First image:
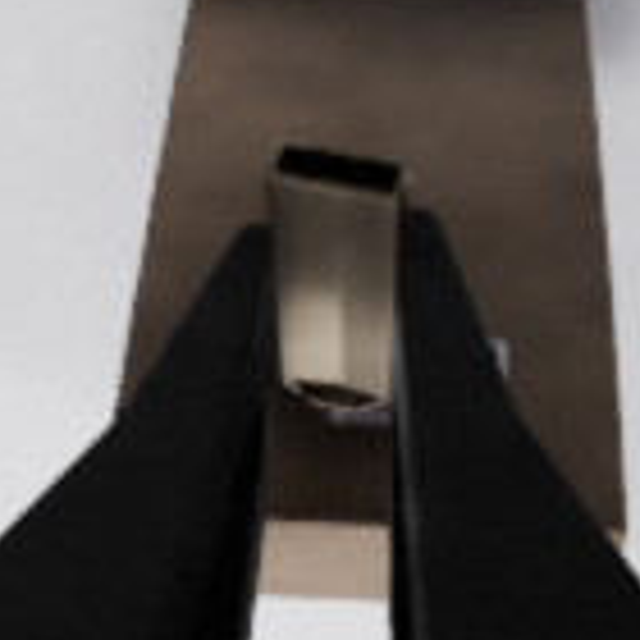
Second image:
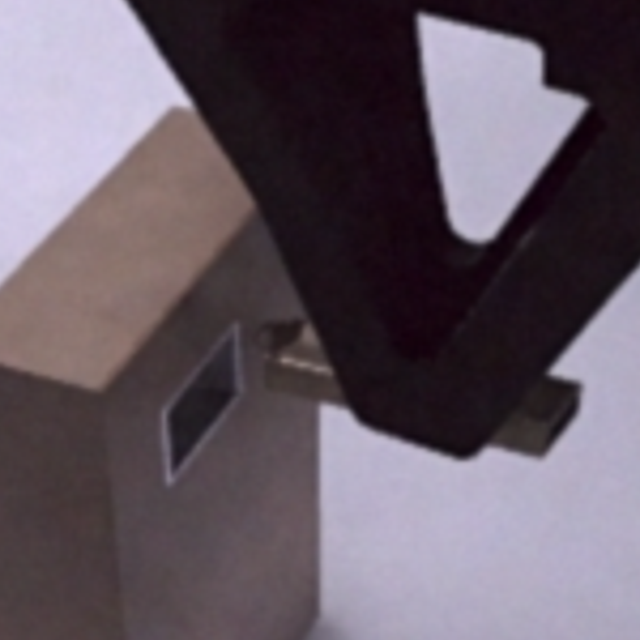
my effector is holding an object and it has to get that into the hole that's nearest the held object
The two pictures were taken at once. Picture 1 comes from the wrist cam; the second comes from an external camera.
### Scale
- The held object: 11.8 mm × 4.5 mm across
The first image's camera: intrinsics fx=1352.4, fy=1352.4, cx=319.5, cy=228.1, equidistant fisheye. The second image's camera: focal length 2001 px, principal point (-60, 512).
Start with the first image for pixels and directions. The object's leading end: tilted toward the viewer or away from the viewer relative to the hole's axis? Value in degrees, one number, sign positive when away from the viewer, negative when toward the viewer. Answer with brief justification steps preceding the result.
If it were straight, the object would be seen about 31° from end-on
It's seen about 30° from end-on
Its rear end leans 31 - 30 = 1° toward the viewer, so its leading end points away from the viewer
=> 1
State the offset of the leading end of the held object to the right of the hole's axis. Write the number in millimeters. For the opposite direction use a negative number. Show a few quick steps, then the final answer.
Leading end at (340, 392), hole at (418, 381)
Gap along the axis ≈ 3.0 mm
Pushed straight in, it lands at (340, 406)
Its miss has a component of 77.0 px to the left
Scale that way ≈ 9.14 px/mm
Offset = 77.0 / 9.14 = 8.4 mm
=> -8.4
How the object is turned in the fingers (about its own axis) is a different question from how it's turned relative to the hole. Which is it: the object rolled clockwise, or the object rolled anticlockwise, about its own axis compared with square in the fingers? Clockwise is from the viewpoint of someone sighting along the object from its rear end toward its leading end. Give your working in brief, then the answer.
Across its leading end, its midline runs from (306, 385) to (374, 399)
Square in the fingers, that would run from (305, 391) to (375, 394)
So it's rolled about 11° clockwise
=> clockwise
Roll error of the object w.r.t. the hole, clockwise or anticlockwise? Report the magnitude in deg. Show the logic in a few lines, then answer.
Across its leading end, its midline runs from (306, 385) to (374, 399)
Matched to the hole, that would run from (305, 391) to (375, 394)
So it's rolled about 10° clockwise
=> clockwise, 10°
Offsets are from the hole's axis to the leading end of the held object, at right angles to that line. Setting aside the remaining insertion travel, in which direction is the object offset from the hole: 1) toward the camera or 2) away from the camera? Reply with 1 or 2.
1
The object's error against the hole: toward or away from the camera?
Toward
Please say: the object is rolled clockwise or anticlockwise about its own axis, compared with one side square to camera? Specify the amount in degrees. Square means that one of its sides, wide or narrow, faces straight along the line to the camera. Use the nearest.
clockwise, 14°
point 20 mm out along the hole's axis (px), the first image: (425, 275)
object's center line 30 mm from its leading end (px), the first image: (338, 222)
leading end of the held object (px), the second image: (256, 345)
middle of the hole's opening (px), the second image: (203, 402)
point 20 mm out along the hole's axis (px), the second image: (360, 445)
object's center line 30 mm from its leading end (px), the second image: (498, 405)
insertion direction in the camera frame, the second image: [-0.84, -0.27, 0.48]
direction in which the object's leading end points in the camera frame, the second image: [-0.83, -0.27, 0.49]
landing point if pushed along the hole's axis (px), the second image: (233, 339)
